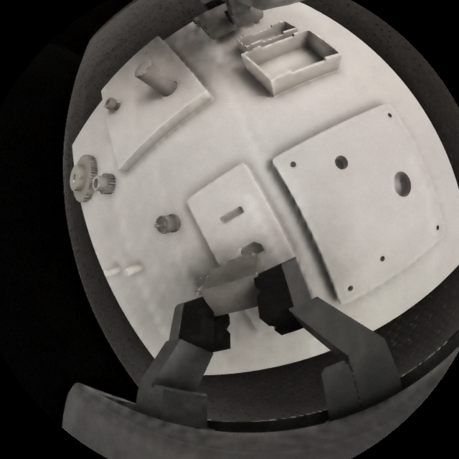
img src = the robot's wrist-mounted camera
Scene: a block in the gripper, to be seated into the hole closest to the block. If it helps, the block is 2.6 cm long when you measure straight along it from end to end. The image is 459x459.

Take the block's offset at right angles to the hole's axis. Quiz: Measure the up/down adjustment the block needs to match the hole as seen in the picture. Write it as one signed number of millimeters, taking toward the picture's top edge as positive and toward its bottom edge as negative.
-2.8 mm
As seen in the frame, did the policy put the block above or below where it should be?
Above
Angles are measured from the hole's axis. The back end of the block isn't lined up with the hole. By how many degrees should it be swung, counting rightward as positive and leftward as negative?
-7.0°
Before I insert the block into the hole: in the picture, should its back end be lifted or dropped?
Lifted
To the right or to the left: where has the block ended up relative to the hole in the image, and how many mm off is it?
To the right, 3.5 mm
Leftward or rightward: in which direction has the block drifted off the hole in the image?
Rightward
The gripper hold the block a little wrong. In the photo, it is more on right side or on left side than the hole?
Right side
